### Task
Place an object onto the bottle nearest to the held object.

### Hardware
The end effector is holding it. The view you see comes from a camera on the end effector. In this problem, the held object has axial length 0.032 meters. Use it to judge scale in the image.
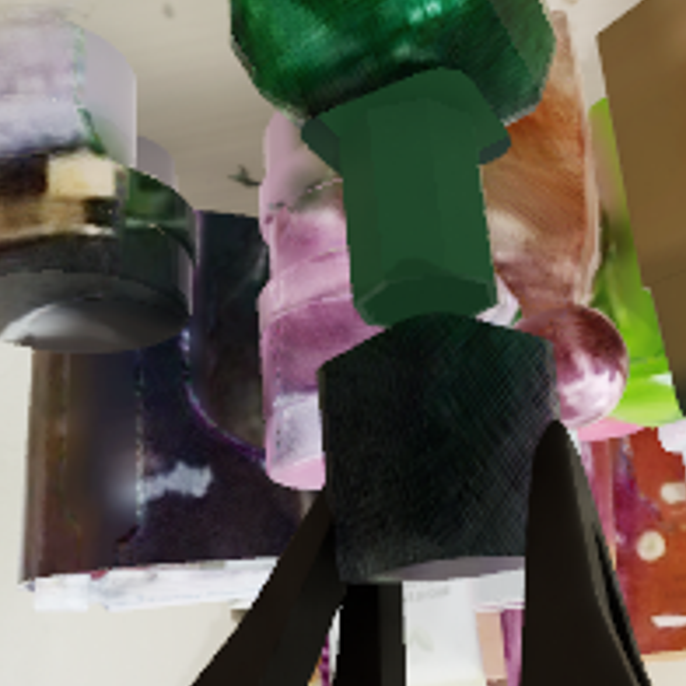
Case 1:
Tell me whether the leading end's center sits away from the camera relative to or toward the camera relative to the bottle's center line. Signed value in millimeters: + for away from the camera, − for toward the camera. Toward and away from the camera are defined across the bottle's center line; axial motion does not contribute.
0
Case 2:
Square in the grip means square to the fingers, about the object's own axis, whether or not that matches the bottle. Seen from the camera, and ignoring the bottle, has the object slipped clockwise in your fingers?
No
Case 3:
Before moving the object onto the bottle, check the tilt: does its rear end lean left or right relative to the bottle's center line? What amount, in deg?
1° left
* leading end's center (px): (433, 359)
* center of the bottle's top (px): (427, 304)
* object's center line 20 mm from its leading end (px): (446, 487)
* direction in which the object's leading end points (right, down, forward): [-0.09, -0.95, 0.30]
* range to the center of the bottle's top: 12.8 cm
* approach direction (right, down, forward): [-0.10, -0.95, 0.29]
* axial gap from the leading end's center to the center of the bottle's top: 9 mm
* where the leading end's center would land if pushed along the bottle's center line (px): (427, 303)
